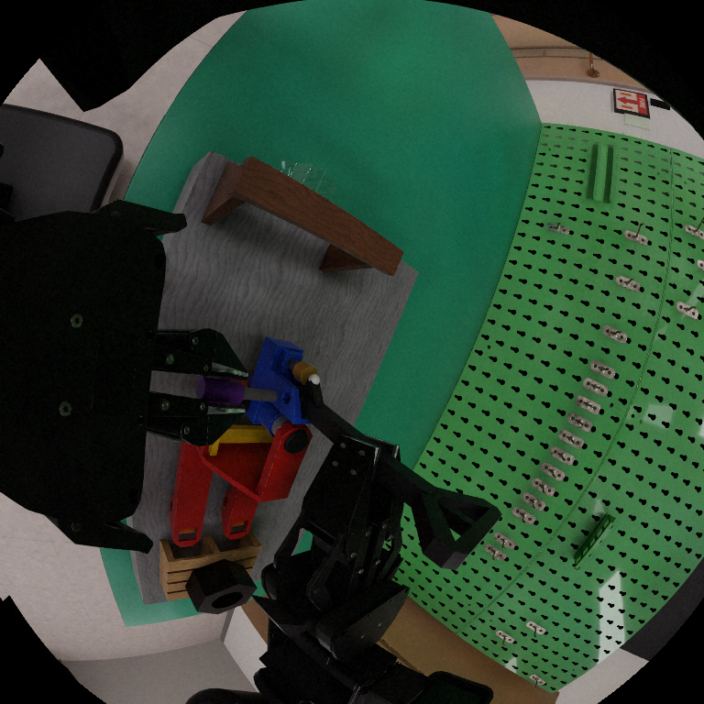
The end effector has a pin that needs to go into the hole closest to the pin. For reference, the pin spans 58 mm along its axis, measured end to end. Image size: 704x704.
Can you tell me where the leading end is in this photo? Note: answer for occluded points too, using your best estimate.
(275, 396)
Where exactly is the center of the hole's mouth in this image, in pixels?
(286, 397)
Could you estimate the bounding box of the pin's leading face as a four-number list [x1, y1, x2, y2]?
[272, 391, 278, 401]
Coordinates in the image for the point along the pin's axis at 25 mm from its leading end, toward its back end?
(245, 393)
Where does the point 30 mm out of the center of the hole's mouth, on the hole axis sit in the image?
(248, 394)
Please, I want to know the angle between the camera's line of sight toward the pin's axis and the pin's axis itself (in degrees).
53
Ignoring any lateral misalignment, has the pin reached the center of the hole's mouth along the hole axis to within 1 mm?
no
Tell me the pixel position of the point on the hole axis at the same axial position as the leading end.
(280, 397)
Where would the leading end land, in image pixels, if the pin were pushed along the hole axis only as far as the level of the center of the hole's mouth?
(280, 396)
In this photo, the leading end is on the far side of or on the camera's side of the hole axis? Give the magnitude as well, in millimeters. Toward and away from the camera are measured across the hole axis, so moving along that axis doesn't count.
7 mm to the far side
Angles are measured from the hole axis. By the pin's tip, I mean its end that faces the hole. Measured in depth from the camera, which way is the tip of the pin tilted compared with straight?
Away from the camera
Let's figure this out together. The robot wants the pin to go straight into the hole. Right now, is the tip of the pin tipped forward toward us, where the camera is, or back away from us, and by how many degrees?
Back away from us, 5 degrees.
